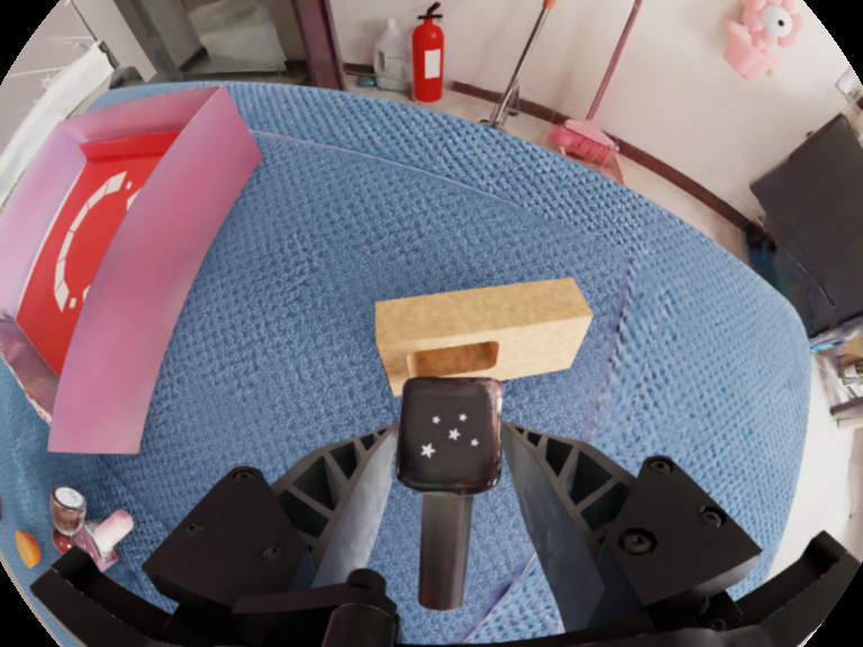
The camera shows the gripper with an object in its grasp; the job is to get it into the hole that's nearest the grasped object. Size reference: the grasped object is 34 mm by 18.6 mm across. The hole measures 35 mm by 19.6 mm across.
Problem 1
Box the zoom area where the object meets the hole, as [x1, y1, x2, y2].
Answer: [300, 157, 790, 647]
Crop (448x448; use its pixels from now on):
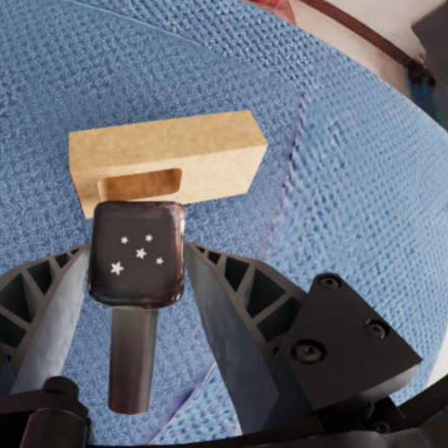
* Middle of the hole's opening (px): (140, 186)
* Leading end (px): (141, 207)
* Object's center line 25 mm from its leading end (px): (137, 271)
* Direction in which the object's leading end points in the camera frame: [0.06, -0.90, 0.43]
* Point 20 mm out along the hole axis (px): (149, 228)
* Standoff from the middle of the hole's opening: 1.2 cm
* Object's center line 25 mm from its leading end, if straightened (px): (152, 267)
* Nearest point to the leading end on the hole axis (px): (145, 212)
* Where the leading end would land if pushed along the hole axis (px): (136, 181)
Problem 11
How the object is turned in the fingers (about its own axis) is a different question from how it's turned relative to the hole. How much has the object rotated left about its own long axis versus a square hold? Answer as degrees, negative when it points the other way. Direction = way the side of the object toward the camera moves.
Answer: 8.1
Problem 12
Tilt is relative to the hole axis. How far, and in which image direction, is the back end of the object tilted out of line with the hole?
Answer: 12.9° to the left
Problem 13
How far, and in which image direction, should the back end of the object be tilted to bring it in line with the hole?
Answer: 12.9° to the right
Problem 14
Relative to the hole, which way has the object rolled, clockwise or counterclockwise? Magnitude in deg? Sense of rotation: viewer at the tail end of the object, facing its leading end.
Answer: Counterclockwise, 7.8°
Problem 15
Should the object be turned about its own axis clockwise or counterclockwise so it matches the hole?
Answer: Clockwise
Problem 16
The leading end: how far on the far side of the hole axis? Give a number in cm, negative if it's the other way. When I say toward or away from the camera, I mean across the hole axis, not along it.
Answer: -0.4
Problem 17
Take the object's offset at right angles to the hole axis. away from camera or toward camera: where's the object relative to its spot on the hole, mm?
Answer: toward camera, 4 mm
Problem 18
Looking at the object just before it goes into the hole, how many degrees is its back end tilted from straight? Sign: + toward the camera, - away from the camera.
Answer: -13.3°
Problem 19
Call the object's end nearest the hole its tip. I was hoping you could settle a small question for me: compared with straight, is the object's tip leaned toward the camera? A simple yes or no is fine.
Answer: Yes
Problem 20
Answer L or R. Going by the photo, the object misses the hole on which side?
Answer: L
